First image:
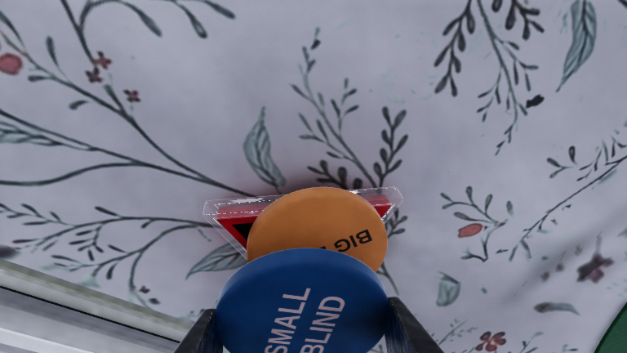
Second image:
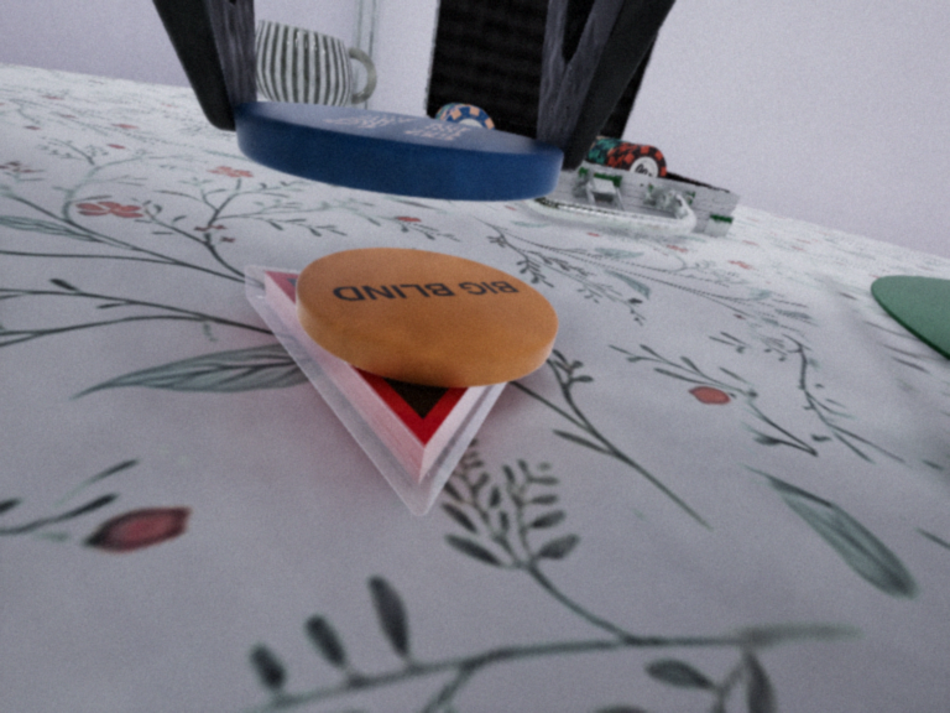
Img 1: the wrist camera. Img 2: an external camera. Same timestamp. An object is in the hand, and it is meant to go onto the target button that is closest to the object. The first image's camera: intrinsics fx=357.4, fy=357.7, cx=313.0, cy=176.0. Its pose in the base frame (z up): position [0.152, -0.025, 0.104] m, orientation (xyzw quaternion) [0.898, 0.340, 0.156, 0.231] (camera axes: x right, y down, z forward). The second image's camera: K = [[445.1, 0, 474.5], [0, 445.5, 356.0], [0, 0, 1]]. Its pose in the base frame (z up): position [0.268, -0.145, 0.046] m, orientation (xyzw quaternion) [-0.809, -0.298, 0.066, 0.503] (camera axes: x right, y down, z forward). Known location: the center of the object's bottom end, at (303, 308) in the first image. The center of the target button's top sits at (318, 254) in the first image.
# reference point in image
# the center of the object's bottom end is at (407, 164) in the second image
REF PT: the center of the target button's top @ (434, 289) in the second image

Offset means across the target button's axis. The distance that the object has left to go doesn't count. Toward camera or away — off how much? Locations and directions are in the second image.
0.9 mm toward the camera.
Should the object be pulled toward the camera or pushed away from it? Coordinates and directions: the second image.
pushed
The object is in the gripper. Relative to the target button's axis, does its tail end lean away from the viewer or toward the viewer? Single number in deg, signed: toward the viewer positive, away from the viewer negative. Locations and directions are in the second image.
+1
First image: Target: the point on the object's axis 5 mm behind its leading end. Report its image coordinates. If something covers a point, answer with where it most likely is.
(303, 323)
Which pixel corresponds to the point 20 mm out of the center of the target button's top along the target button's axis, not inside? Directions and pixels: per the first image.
(328, 302)
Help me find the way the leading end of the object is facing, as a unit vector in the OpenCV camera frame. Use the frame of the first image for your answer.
[-0.06, -0.53, 0.84]
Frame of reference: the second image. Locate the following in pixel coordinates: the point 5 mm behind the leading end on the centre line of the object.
(409, 130)
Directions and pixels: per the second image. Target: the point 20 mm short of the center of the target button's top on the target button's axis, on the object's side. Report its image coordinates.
(451, 180)
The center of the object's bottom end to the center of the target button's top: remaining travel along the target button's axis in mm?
21.1 mm
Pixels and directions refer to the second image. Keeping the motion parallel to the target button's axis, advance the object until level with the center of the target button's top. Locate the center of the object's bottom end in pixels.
(394, 285)
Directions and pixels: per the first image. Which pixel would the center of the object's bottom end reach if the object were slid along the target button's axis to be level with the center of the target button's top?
(296, 257)
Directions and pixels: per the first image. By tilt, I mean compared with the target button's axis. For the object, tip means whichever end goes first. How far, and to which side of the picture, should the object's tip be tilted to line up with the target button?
4° to the left
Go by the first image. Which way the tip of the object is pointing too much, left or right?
It points too much to the right.
